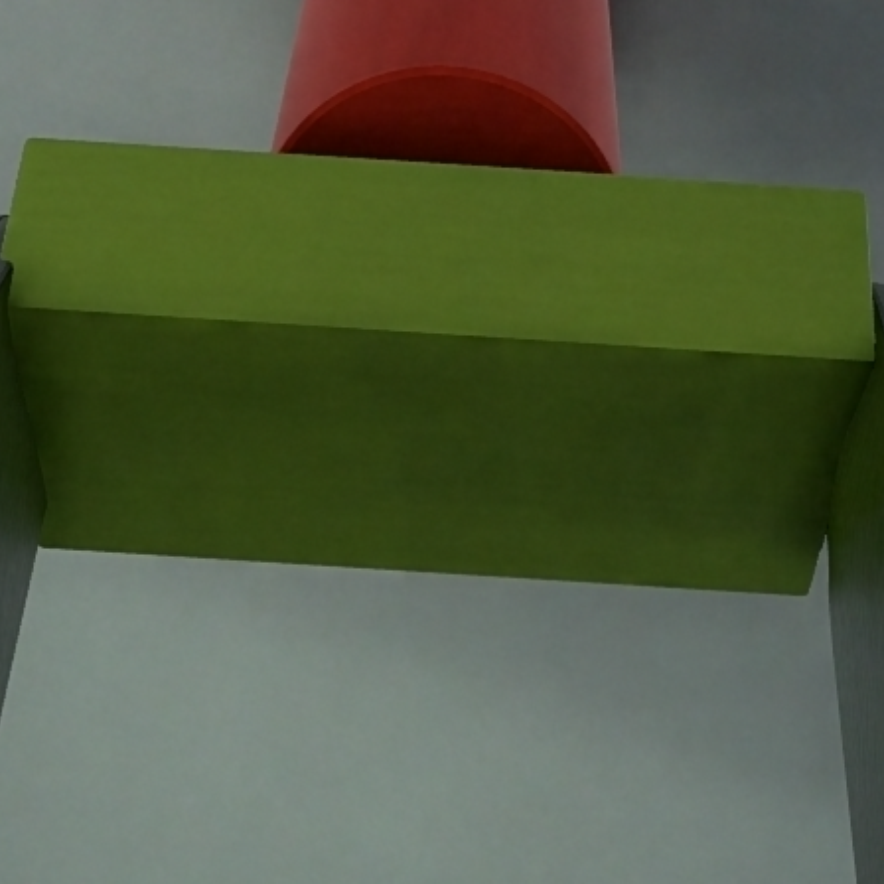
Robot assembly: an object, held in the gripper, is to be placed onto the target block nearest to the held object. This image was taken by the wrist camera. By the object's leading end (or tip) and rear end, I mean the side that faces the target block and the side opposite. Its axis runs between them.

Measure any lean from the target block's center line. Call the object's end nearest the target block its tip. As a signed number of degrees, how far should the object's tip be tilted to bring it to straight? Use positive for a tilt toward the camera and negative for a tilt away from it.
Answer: -23°
